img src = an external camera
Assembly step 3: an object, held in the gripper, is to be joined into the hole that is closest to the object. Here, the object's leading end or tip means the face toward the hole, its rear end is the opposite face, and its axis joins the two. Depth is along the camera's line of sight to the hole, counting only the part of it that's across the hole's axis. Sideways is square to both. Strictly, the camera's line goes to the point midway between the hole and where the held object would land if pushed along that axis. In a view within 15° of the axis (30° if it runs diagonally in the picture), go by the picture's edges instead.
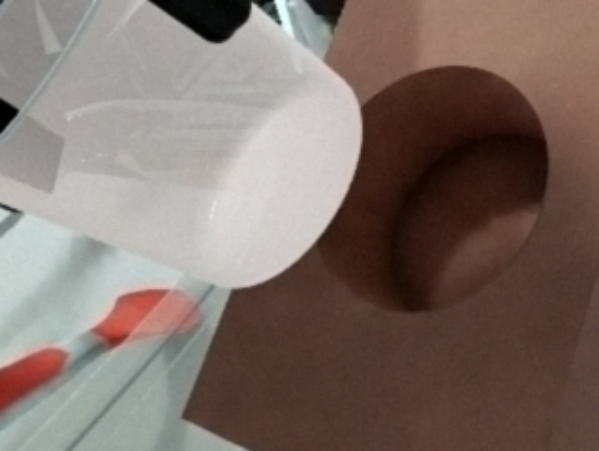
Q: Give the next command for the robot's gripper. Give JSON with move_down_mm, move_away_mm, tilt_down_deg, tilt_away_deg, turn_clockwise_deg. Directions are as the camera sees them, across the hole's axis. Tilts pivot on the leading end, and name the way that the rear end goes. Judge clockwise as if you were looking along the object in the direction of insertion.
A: {"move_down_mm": -14.1, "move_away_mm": -22.3, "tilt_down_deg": -1, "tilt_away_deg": -13, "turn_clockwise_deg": 0}
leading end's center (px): (282,182)
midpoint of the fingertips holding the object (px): (148,92)
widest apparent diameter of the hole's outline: 266 px
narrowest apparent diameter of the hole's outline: 212 px
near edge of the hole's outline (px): (521,245)
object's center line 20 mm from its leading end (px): (191,128)
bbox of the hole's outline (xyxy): [313, 65, 548, 312]
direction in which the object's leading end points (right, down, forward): [0.60, 0.41, 0.68]
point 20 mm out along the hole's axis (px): (360,134)
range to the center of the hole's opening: 12.9 cm
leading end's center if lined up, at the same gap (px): (404,169)
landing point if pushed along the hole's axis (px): (302,194)
